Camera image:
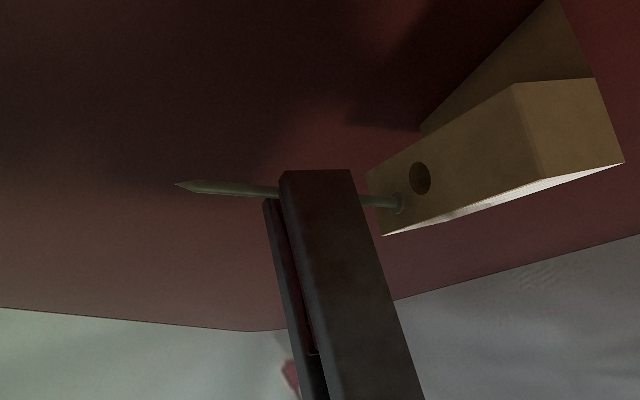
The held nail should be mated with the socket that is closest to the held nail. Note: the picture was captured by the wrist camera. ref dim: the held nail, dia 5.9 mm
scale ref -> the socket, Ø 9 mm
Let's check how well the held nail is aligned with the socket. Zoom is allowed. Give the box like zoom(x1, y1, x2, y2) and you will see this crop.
zoom(340, 100, 480, 240)
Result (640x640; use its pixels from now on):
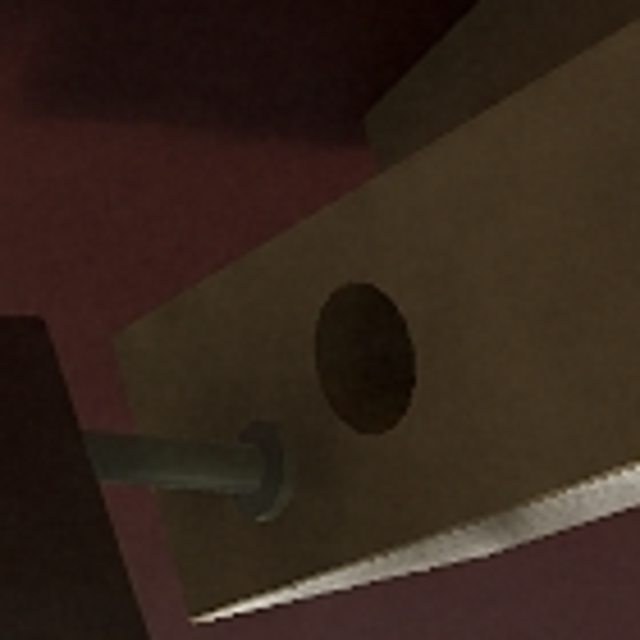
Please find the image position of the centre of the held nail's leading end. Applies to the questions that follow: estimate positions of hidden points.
[268, 470]
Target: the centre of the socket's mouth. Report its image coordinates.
[363, 358]
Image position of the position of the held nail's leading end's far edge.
[241, 474]
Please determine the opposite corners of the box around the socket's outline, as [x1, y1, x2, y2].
[314, 281, 415, 436]
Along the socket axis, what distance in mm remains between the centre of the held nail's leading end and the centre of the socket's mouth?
3.7 mm
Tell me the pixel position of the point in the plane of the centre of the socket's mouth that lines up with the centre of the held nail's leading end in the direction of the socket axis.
[317, 460]
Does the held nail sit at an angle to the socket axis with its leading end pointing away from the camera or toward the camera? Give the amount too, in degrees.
2 degrees toward
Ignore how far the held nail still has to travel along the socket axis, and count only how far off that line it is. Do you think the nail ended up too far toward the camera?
No
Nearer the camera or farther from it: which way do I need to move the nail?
Nearer the camera.
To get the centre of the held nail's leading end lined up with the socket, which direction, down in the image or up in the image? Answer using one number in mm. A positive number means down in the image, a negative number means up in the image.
-5.5
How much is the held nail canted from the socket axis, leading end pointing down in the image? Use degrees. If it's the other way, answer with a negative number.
14
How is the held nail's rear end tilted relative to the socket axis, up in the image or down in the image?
Up
